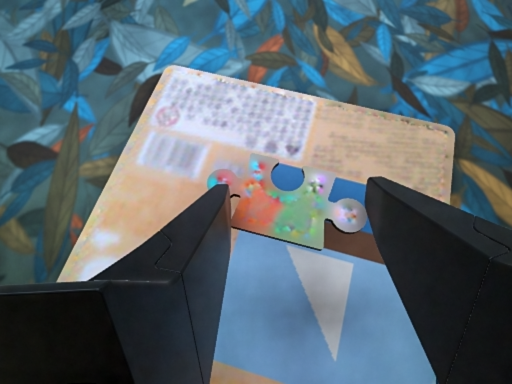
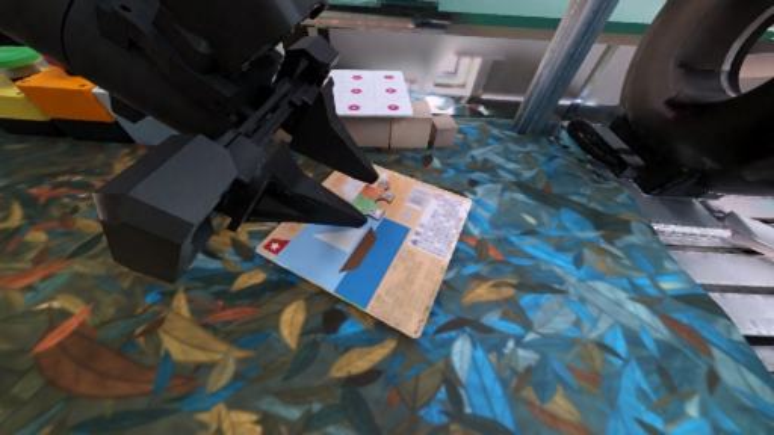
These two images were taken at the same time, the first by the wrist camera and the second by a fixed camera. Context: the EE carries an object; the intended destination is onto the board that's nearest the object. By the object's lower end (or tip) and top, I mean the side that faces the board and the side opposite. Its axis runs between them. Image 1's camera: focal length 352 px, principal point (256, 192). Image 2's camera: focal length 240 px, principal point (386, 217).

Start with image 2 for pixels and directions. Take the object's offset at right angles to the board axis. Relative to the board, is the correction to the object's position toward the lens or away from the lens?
Away from the lens
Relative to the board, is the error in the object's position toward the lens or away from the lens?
Toward the lens
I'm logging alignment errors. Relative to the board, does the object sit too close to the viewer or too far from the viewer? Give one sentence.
It sits too close to the viewer.
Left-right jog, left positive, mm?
-2.4 mm
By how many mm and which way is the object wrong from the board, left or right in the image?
2.4 mm left
